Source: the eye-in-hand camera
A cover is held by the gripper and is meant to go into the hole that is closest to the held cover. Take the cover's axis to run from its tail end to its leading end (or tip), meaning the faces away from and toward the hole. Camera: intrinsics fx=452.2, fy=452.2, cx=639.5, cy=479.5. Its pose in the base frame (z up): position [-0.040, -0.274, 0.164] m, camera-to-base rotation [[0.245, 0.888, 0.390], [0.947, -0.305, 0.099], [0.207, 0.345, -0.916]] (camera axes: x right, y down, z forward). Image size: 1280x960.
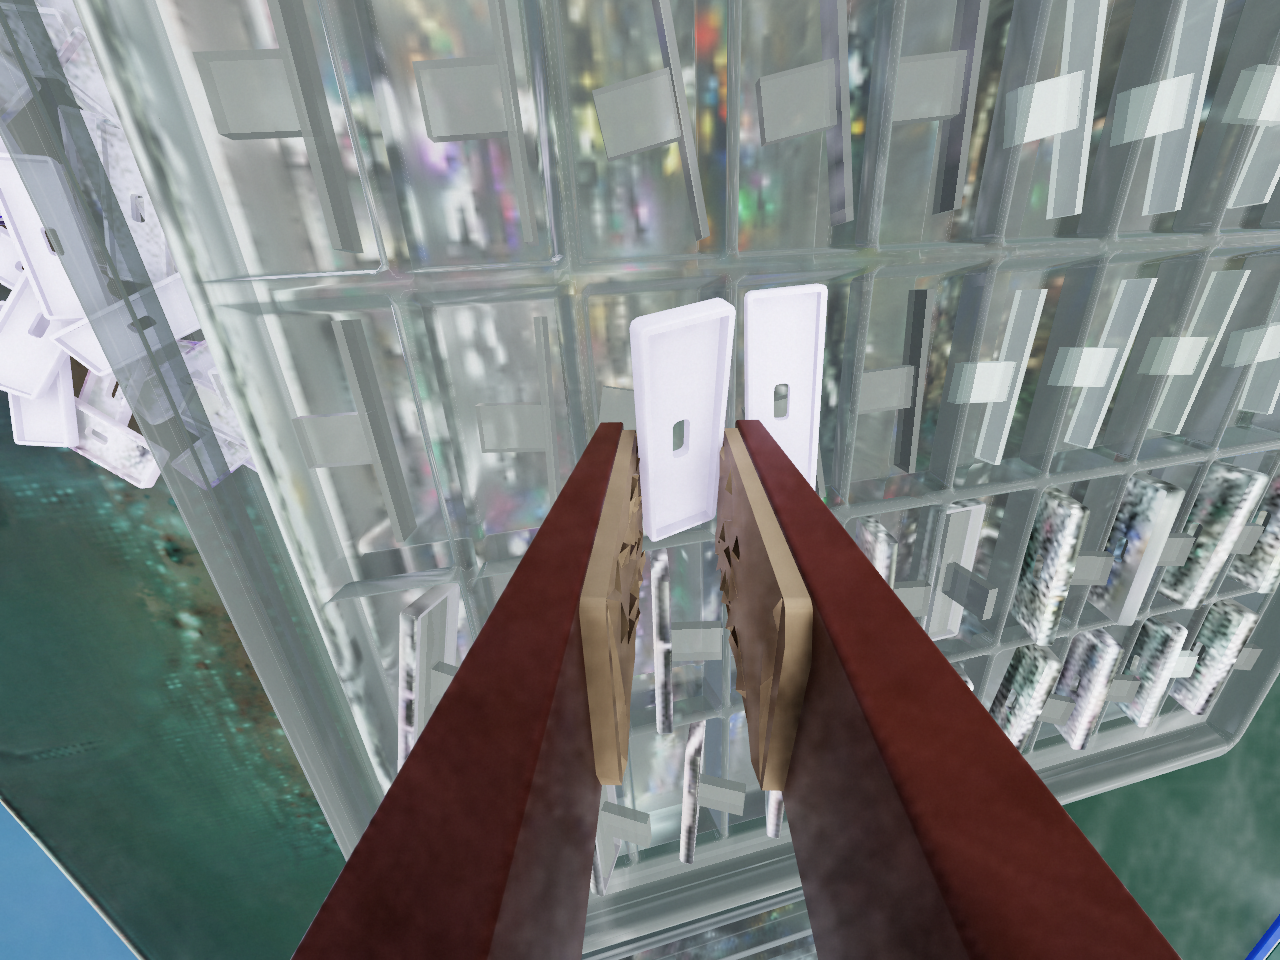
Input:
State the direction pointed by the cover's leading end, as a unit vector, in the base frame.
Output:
[-0.39, -0.13, -0.91]
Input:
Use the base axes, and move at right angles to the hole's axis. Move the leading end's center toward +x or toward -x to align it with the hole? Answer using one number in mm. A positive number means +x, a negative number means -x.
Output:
1
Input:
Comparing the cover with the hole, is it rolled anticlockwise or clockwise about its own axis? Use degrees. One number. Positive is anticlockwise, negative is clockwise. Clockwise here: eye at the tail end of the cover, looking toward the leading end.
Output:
7
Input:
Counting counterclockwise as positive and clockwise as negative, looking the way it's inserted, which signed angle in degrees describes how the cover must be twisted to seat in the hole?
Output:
-7°
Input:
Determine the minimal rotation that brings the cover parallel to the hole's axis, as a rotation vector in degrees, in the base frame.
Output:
[8, -23, 0]
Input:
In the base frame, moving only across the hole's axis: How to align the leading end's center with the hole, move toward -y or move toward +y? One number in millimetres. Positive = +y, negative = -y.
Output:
0
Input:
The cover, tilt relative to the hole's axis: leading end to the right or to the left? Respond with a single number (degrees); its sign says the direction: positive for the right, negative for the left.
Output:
-13
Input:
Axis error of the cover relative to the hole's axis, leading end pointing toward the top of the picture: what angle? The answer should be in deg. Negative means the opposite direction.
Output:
20
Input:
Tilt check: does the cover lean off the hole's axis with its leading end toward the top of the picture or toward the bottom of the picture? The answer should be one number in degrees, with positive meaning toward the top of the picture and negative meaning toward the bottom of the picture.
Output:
20
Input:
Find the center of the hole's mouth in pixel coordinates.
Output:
(662, 421)
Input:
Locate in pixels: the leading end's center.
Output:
(675, 432)
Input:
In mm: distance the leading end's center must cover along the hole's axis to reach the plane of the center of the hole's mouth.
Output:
9 mm
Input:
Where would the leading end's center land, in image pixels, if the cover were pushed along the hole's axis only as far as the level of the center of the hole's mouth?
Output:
(660, 418)
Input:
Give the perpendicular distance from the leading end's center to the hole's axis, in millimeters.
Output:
1 mm
